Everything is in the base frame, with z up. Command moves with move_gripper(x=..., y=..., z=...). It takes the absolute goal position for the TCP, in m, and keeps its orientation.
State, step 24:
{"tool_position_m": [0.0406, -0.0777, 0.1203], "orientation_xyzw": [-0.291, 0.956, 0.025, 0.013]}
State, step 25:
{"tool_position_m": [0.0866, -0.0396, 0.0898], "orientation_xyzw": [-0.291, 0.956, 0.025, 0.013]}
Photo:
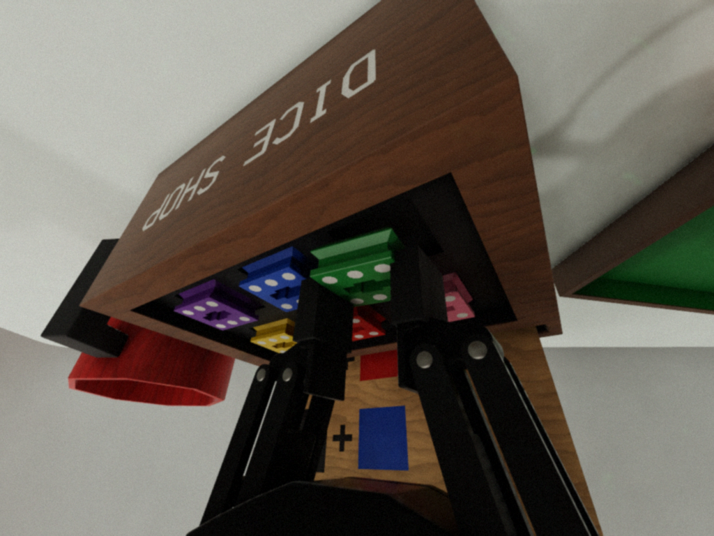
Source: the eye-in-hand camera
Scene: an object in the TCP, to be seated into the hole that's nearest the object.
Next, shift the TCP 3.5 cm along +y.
move_gripper(x=0.0866, y=-0.0046, z=0.0898)
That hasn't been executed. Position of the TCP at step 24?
[0.0406, -0.0777, 0.1203]
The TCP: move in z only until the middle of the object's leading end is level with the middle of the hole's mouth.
move_gripper(x=0.0866, y=-0.0396, z=0.0850)
